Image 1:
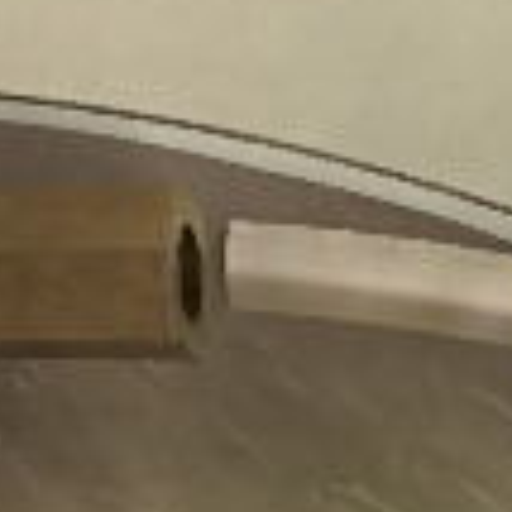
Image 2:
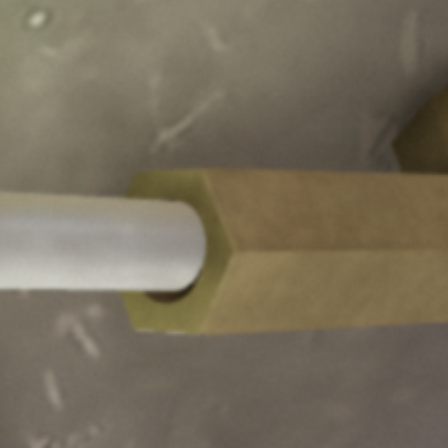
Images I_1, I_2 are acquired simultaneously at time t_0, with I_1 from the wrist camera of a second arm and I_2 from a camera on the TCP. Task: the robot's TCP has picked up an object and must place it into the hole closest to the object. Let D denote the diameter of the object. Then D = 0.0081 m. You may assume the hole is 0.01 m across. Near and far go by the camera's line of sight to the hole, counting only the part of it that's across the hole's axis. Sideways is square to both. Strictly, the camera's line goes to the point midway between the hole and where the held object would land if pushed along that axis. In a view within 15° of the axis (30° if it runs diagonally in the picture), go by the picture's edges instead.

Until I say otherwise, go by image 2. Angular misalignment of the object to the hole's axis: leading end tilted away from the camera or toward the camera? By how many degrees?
toward, 1.2°
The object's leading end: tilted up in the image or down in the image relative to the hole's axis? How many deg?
down, 1.6°
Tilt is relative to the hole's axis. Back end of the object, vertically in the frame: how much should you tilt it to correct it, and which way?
1.6°, down
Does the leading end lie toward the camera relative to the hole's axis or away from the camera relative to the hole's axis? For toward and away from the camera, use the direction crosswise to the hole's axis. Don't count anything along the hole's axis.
toward
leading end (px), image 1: x=225, y=264
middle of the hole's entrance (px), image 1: x=191, y=274
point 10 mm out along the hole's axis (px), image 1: x=306, y=280
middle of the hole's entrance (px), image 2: x=165, y=250
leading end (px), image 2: x=180, y=245
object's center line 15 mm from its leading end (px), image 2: x=50, y=242
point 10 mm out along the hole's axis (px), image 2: x=85, y=251
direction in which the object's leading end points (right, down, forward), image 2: [0.79, 0.00, 0.61]
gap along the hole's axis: 4.2 mm
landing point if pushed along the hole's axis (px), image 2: x=213, y=245
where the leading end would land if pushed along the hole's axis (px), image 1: x=174, y=262
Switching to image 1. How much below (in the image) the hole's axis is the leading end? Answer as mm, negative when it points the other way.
-1.1
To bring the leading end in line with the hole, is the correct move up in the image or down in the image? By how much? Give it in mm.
down, 1.1 mm
